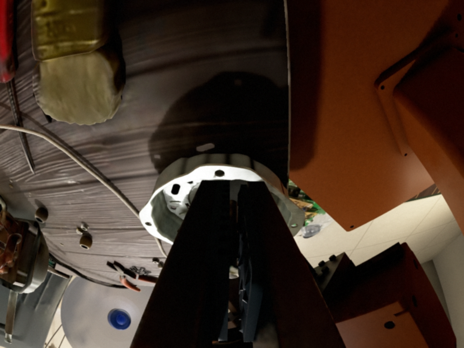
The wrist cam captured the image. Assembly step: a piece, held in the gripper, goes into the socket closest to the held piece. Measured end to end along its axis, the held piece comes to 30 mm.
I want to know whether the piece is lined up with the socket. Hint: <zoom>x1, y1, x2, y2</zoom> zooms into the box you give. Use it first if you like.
<zoom>160, 140, 310, 290</zoom>
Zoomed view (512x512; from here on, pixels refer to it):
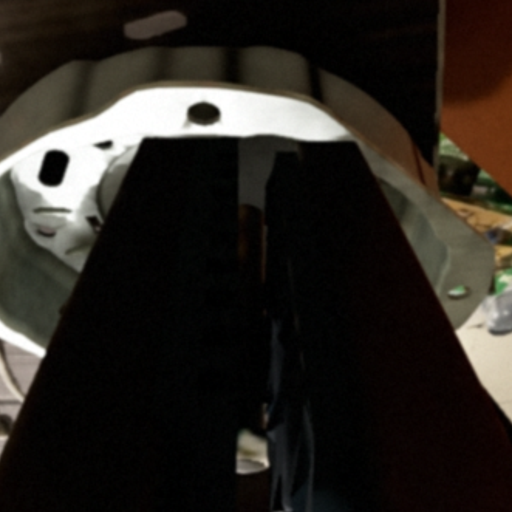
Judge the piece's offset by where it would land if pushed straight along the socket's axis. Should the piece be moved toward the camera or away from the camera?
away from the camera
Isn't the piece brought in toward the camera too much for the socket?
Yes
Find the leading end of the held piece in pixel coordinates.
(245, 211)
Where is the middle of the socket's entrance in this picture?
(204, 114)
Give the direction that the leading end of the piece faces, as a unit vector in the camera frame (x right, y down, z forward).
[0.01, -0.72, 0.69]
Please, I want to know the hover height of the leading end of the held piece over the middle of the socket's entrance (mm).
17.4 mm
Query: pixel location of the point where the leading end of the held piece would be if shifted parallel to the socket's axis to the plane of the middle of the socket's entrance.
(244, 104)
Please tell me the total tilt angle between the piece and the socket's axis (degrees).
1 degree
